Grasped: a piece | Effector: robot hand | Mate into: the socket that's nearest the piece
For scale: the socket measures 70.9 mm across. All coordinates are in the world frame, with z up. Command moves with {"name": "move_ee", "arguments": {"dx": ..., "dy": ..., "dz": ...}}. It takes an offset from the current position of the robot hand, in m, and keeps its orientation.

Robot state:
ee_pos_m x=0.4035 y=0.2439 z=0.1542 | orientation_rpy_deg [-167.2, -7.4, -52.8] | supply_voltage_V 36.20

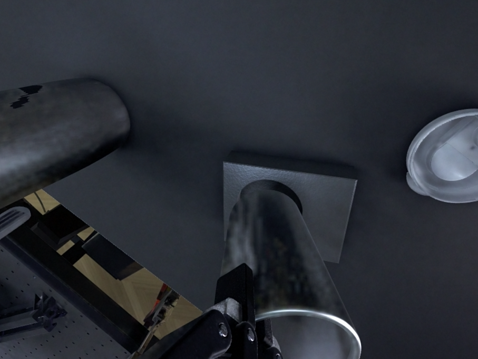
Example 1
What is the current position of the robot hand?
x=0.4035 y=0.2439 z=0.1542
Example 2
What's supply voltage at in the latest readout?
36.20 V
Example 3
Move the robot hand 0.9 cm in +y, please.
{"name": "move_ee", "arguments": {"dx": 0.0000, "dy": 0.0090, "dz": 0.0000}}
